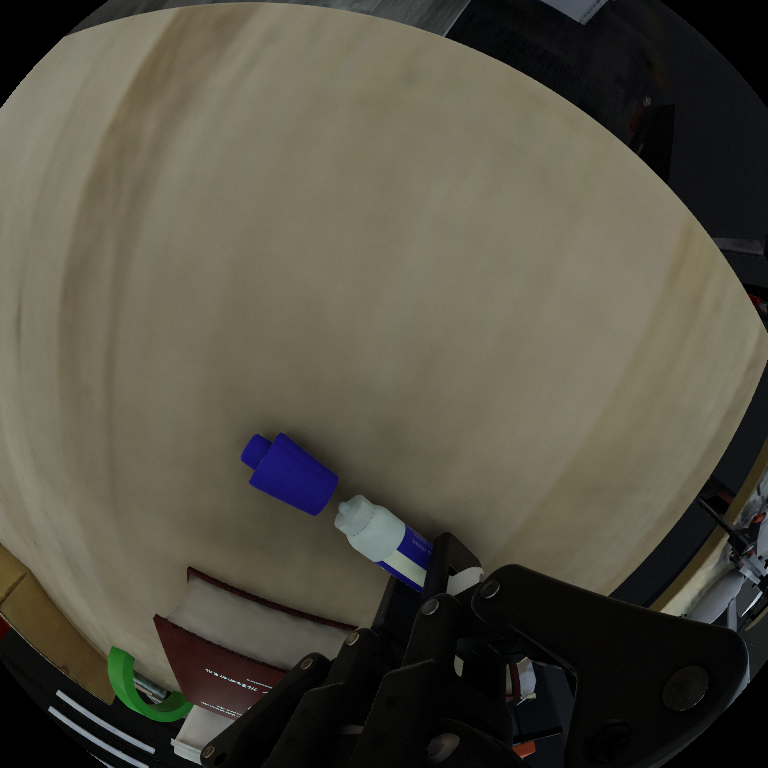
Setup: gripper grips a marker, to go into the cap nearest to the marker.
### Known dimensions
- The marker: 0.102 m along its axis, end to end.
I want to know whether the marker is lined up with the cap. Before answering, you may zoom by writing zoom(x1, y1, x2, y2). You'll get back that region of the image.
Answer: zoom(260, 450, 460, 650)
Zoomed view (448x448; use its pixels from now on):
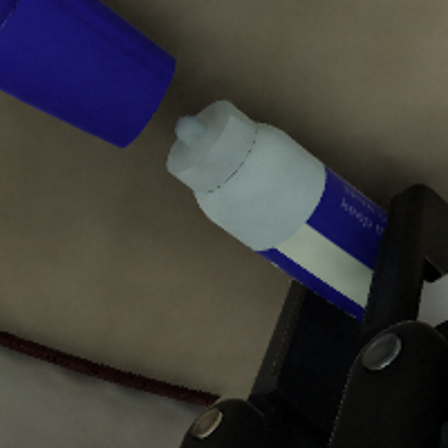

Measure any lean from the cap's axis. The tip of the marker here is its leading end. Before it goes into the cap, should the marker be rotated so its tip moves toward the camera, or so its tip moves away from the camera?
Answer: It should be rotated so its tip moves away from the camera.

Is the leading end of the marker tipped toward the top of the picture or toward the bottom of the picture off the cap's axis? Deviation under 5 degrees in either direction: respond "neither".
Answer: Up

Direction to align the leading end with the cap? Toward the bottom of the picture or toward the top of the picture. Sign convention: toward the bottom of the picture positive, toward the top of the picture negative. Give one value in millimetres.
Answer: 0.0

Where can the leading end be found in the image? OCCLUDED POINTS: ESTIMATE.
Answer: (179, 120)

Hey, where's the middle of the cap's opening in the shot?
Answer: (146, 101)

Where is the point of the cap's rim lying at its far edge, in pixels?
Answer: (137, 96)

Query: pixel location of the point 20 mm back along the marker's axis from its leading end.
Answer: (277, 198)

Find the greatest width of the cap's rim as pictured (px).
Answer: 96

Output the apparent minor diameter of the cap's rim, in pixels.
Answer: 21

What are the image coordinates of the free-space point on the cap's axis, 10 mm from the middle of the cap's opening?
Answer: (206, 136)

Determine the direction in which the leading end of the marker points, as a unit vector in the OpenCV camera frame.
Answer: [-0.69, -0.70, -0.18]

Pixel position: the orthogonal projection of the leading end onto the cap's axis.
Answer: (179, 120)

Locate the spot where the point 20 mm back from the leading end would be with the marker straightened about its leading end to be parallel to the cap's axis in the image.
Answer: (292, 182)

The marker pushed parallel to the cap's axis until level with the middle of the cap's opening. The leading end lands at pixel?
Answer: (146, 101)

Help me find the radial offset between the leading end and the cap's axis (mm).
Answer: 0.2
